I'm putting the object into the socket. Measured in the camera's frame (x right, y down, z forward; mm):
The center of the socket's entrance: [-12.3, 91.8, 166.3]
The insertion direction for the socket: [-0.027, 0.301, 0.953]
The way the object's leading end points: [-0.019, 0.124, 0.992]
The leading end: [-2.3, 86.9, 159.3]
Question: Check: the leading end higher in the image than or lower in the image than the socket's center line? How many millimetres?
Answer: 3 mm higher

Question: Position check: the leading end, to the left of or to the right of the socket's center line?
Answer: Right

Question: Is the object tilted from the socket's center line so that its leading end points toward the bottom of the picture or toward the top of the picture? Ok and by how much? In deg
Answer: 10° up
